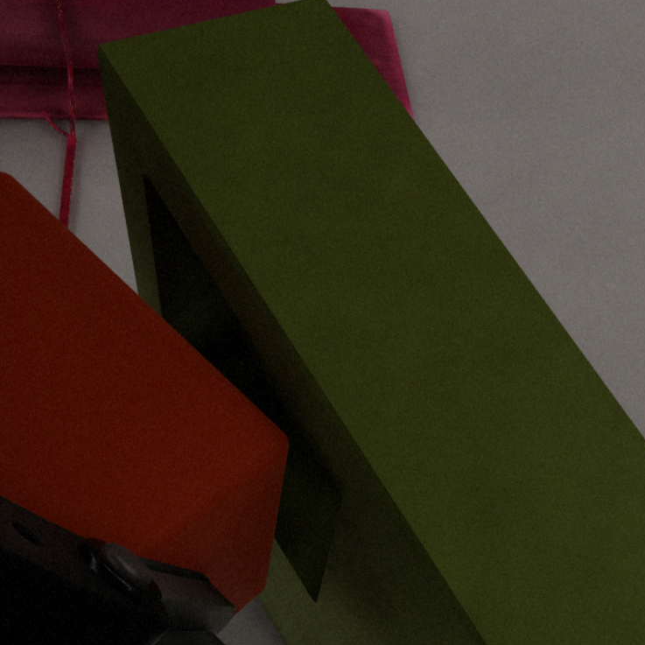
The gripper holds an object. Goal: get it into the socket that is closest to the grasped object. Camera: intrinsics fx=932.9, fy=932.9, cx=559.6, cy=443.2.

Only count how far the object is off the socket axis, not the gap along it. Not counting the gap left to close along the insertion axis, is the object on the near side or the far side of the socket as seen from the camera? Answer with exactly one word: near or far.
near
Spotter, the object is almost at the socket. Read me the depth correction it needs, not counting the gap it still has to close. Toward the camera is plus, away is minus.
-2 mm
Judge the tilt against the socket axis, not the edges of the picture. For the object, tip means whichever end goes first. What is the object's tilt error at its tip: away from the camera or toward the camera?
The tip is off by 9° away from the camera.
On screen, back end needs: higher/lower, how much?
Higher, 11°
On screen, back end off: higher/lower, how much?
Lower, 11°
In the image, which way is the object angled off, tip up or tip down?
Tip up
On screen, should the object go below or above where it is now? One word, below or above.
below
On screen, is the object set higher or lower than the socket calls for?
higher
